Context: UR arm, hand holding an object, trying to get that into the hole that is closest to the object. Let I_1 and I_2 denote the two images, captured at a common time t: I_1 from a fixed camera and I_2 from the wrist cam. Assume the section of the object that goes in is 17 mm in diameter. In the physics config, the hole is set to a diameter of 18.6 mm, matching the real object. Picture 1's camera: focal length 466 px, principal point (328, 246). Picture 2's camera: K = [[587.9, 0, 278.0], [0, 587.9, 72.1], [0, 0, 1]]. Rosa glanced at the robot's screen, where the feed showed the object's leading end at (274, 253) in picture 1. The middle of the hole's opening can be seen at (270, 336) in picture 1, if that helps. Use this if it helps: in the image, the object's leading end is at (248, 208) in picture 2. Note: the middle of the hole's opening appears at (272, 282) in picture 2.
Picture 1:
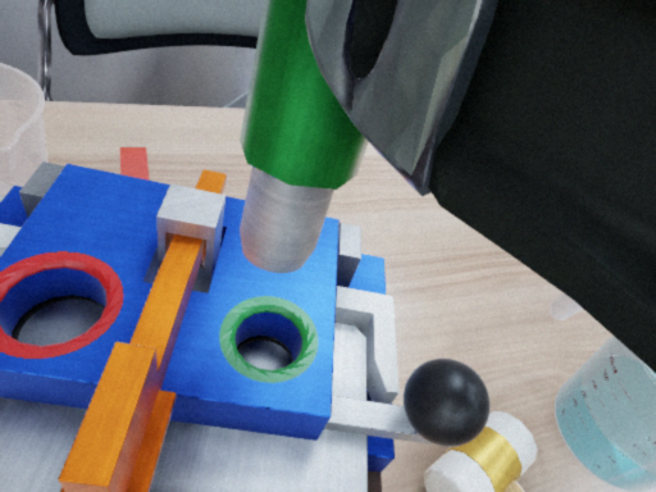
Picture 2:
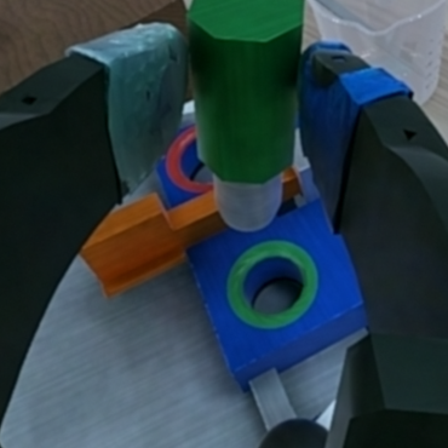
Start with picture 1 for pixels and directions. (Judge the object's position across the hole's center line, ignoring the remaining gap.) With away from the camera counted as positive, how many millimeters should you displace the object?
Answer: -0.9 mm
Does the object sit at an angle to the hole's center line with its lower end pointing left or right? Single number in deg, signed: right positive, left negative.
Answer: -1.0
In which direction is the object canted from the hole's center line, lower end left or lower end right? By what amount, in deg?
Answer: left, 1.0 deg
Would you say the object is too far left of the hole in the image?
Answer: Yes
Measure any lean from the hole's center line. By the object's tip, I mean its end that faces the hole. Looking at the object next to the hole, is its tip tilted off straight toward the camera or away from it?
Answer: Its tip is tilted off toward the camera.
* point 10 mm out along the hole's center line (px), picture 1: (275, 315)
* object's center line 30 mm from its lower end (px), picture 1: (306, 128)
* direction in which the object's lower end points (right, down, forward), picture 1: [-0.27, 0.79, 0.55]
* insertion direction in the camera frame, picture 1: [-0.23, 0.66, 0.71]
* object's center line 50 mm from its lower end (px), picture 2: (247, 59)
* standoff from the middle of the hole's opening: 32.2 mm
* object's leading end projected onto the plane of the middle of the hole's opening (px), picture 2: (270, 269)
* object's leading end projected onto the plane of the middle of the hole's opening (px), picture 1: (256, 330)
